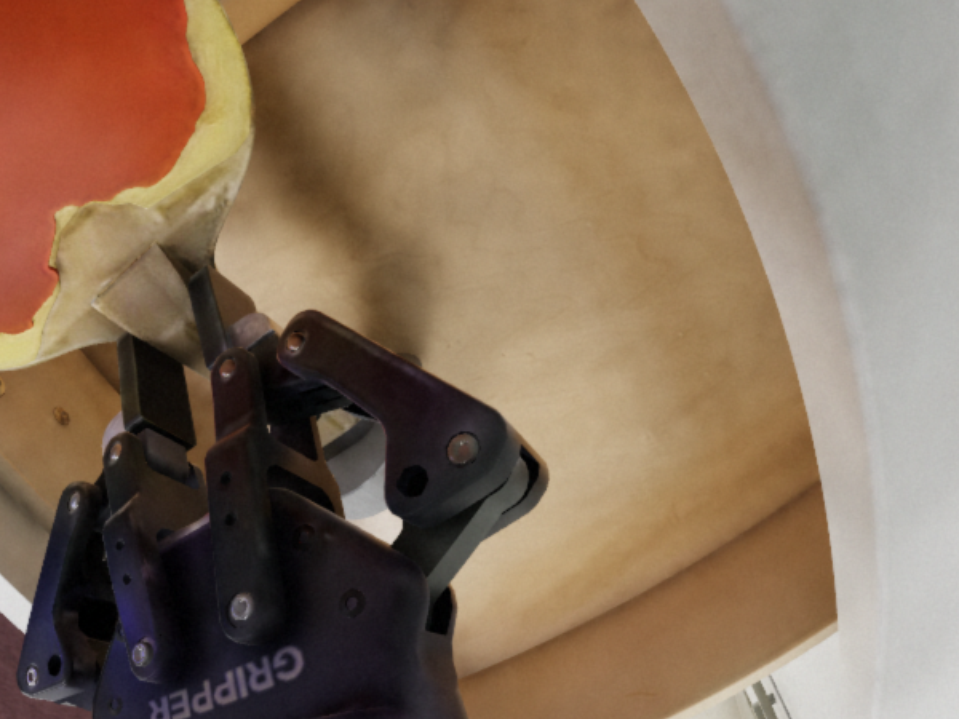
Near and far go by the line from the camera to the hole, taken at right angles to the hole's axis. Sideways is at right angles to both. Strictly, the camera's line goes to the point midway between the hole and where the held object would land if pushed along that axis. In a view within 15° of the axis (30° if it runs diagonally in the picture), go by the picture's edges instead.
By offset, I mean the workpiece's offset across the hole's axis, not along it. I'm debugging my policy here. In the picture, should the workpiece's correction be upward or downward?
Downward

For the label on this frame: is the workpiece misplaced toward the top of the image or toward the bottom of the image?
Top

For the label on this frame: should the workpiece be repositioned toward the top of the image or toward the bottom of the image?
Bottom

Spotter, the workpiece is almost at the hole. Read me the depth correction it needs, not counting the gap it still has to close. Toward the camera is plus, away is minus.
-1.6 mm
